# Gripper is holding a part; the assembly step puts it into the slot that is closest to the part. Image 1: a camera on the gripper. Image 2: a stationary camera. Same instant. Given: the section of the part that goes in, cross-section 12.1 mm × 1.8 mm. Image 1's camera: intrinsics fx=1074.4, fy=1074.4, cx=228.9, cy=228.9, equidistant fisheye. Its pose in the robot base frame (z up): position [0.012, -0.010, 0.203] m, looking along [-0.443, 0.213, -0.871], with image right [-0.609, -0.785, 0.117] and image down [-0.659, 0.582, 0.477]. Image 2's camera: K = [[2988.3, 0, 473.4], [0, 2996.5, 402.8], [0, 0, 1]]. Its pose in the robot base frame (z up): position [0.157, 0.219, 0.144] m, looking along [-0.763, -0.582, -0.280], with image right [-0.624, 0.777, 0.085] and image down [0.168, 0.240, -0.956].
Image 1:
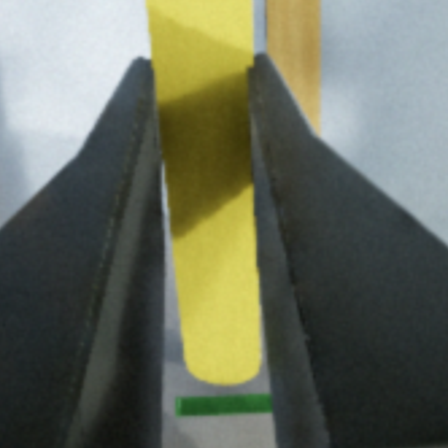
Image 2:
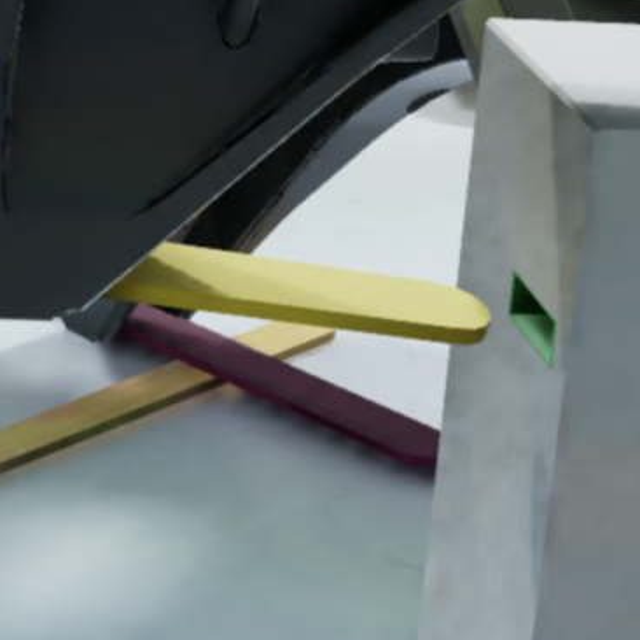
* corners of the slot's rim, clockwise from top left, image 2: [514, 273], [554, 322], [549, 365], [510, 314]

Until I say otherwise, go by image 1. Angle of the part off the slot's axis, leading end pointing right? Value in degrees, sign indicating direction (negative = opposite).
1.3
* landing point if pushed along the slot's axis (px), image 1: [226, 404]

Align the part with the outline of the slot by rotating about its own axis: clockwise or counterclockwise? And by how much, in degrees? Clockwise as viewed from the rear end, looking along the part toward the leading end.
4.1° counterclockwise

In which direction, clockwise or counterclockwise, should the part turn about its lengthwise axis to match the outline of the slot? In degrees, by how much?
4.1° counterclockwise

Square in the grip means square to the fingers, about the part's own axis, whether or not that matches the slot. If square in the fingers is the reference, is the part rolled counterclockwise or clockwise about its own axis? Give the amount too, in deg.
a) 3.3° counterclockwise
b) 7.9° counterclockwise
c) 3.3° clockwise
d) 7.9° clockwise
c
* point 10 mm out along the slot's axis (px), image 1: [224, 354]
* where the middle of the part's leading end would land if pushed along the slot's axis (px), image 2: [531, 318]
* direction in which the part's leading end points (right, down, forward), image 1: [0.05, 0.80, 0.60]
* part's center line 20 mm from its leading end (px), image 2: [299, 292]
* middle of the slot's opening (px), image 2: [531, 318]
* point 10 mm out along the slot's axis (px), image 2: [437, 316]
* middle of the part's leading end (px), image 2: [486, 318]
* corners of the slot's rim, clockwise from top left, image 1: [180, 398], [271, 394], [273, 411], [180, 415]
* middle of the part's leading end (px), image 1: [225, 380]
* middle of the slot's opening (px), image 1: [226, 405]

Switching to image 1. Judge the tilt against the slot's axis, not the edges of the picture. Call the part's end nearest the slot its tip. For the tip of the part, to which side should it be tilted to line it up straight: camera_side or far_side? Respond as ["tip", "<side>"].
["tip", "camera_side"]

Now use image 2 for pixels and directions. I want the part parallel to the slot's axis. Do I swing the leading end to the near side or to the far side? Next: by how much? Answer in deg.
3.9° to the near side
